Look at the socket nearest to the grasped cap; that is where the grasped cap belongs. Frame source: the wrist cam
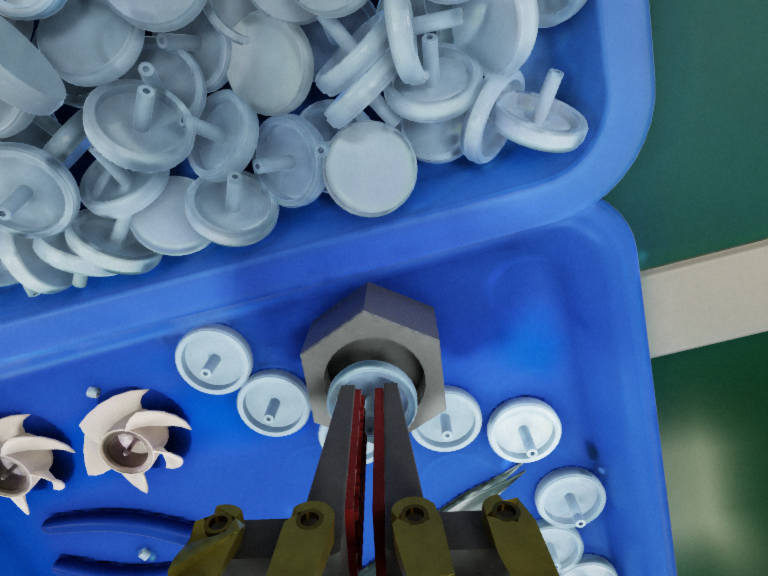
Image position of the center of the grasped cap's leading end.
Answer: [372, 395]
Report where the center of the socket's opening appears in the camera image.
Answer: [374, 383]
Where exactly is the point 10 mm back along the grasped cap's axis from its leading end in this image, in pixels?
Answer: [371, 413]
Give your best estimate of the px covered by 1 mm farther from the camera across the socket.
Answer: 2.4
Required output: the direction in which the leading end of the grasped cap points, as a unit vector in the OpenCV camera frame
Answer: [0.03, -0.40, 0.92]
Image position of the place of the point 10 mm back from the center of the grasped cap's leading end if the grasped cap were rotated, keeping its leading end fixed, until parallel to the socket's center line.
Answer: [371, 411]
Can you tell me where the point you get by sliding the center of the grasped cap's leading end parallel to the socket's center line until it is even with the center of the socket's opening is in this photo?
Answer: [373, 390]
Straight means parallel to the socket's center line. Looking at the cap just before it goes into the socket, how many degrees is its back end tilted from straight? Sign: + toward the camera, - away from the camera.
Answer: -2.9°
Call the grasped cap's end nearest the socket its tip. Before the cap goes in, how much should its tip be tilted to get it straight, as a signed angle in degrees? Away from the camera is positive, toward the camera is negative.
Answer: +2.9°
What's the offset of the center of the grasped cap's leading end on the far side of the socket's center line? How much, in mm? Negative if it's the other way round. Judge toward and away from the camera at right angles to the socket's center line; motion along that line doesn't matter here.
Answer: 2.9
